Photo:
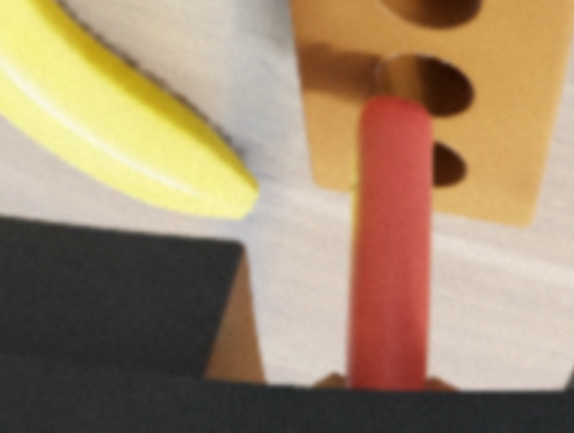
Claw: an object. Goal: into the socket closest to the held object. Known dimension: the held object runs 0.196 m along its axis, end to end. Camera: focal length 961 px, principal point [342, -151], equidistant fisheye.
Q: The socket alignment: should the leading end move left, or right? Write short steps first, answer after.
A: Leading end at [393, 106], socket at [423, 87]
Gap along the axis ≈ 5.9 mm
Pushed straight in, it lands at [401, 83]
Its miss has a component of 22.7 px left
Scale that way ≈ 5.04 px/mm
Offset = 22.7 / 5.04 = 4.5 mm
So: right
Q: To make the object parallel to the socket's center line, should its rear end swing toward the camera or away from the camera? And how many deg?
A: 0°
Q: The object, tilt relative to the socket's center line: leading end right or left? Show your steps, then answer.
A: Leading end at [393, 106]
50 mm back along its center line: [364, 345]
If it were straight, that would be at [318, 334]
The difference has a component of 47.2 px right
At about 6.04 px/mm, that's 47.2 / 6.04 = 7.8 mm
Its rear end leans asin(7.8 / 50) = 9° that way, so its leading end points left
So: left
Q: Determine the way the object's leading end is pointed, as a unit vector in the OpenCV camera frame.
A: [0.13, -0.64, 0.76]
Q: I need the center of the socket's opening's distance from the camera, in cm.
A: 19.2 cm
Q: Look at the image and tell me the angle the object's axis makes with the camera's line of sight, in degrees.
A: 55°
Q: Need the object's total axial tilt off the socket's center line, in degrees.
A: 9°
